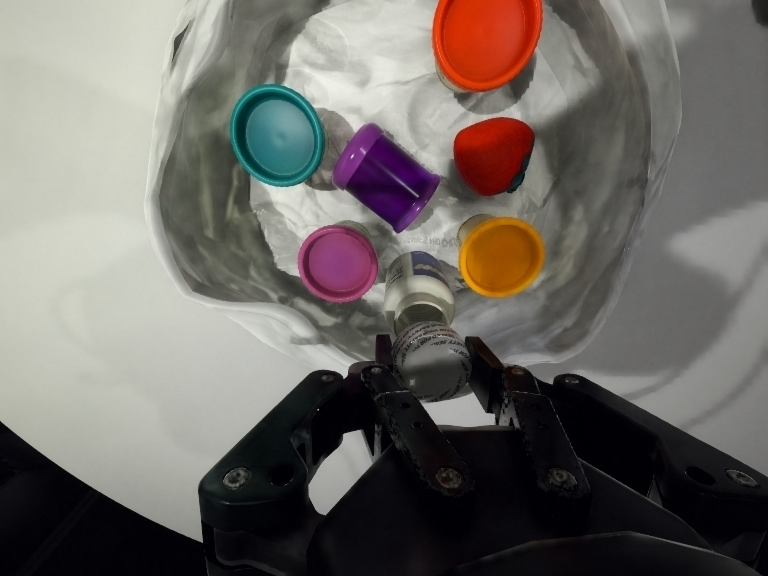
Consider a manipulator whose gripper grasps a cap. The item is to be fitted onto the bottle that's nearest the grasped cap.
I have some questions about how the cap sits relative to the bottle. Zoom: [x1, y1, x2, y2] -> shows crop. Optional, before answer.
[380, 270, 510, 400]
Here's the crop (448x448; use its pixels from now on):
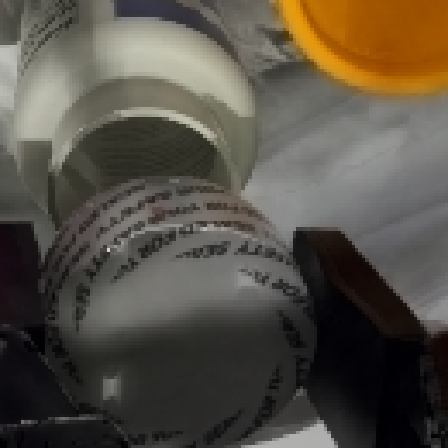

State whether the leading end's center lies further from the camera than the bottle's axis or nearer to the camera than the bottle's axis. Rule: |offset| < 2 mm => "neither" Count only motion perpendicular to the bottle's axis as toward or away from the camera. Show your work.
Leading end at (160, 279), bottle at (143, 197)
Gap along the axis ≈ 17.4 mm
Pushed straight on, it lands at (151, 220)
Its miss has a component of 24.7 px further from the camera
Scale that way ≈ 5.11 px/mm
Offset = 24.7 / 5.11 = 4.8 mm
Answer: further

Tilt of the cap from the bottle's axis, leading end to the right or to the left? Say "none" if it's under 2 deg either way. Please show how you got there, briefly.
Leading end at (160, 279)
10 mm back along its center line: (170, 317)
If it were straight, that would be at (165, 318)
The difference has a component of 4.9 px to the right
At about 6.82 px/mm, that's 4.9 / 6.82 = 0.7 mm
Its back end leans asin(0.7 / 10) = 4° that way, so its leading end points to the left
Answer: left

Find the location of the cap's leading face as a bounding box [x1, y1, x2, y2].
[41, 174, 278, 376]

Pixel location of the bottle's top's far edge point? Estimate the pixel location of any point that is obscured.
(155, 278)

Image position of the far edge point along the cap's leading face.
(173, 375)

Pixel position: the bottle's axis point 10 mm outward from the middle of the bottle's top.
(148, 228)

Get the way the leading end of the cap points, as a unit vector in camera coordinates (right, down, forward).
[-0.03, -0.37, 0.93]

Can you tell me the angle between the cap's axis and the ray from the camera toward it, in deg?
34 deg

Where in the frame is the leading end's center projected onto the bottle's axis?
(151, 253)
